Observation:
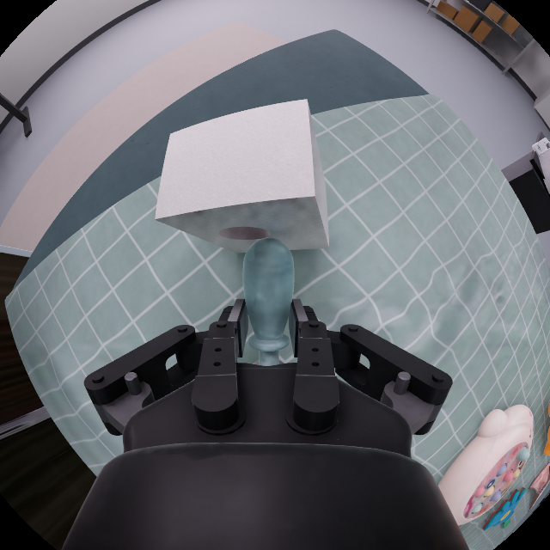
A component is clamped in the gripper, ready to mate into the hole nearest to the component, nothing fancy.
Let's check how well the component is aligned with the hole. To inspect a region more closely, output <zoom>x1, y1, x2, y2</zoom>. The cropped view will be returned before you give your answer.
<zoom>160, 190, 370, 400</zoom>
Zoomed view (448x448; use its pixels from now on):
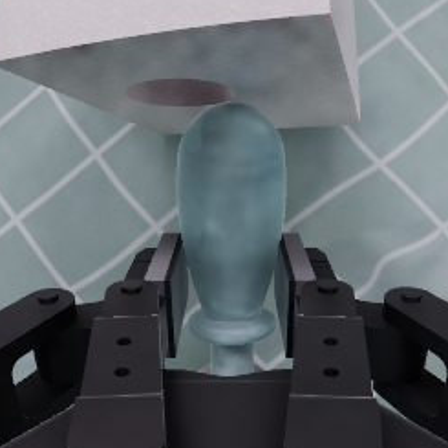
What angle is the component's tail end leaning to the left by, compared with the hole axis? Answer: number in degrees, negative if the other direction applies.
-1
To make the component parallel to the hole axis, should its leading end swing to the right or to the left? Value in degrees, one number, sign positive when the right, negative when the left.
1
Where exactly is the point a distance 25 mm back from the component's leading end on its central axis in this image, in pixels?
(231, 188)
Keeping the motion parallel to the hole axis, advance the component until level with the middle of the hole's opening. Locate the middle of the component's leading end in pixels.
(231, 93)
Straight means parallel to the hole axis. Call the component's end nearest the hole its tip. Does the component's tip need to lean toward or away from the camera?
It needs to lean away from the camera.
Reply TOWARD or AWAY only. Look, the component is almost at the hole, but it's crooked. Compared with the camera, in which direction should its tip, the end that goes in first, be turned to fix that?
AWAY
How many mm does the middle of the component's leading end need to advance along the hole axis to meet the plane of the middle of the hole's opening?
2.4 mm
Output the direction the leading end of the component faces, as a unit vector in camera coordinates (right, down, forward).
[0.00, -1.00, -0.06]
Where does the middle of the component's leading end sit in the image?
(231, 101)
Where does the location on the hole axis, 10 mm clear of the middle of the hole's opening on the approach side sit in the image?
(179, 127)
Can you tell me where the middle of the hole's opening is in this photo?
(180, 93)
